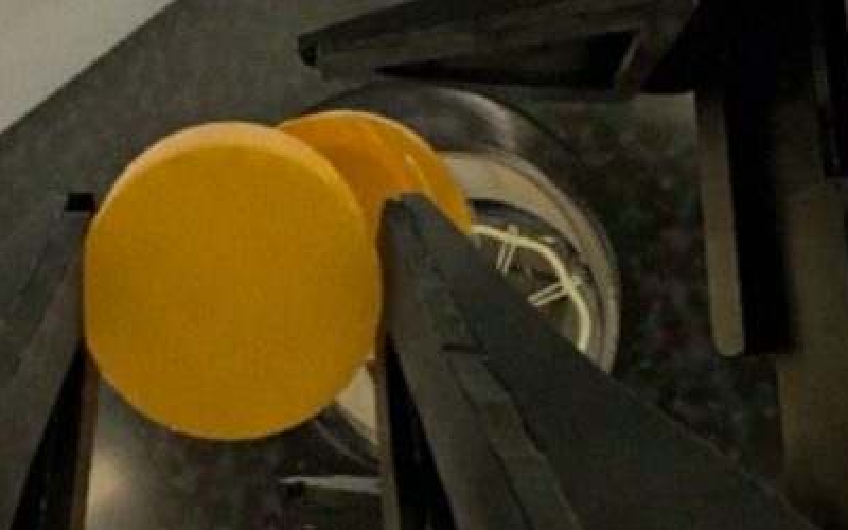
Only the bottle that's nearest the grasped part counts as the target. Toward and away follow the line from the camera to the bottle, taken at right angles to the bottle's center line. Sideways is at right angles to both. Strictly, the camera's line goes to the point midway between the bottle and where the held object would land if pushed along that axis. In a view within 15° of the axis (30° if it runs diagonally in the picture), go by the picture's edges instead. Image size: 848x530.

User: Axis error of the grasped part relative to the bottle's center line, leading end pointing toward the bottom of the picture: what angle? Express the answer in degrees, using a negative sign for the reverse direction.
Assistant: -12
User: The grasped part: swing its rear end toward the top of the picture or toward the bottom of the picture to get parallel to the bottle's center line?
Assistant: Up
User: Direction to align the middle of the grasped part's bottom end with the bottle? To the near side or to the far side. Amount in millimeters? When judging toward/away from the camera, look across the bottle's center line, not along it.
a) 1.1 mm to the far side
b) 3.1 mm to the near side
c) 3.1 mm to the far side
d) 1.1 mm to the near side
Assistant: b
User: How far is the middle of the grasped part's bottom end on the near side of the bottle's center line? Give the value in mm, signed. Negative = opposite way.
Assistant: -3.1
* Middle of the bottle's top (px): x=318, y=216
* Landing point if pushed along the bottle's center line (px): x=263, y=270
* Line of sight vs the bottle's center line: 15 degrees
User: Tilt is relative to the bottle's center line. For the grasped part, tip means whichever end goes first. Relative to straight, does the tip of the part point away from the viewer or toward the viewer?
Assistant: away
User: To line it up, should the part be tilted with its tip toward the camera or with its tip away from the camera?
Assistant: Tilt it 25° with its tip toward the camera.
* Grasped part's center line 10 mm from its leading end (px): x=229, y=286
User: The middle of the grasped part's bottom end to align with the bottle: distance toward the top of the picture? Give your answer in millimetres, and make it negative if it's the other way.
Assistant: 8.5
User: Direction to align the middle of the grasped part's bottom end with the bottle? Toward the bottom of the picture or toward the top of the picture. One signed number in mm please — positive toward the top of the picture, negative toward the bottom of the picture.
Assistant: 8.5
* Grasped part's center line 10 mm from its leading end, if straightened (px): x=199, y=247
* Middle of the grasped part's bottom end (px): x=231, y=258
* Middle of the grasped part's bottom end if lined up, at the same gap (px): x=292, y=198
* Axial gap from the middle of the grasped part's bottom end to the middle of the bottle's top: 12.3 mm
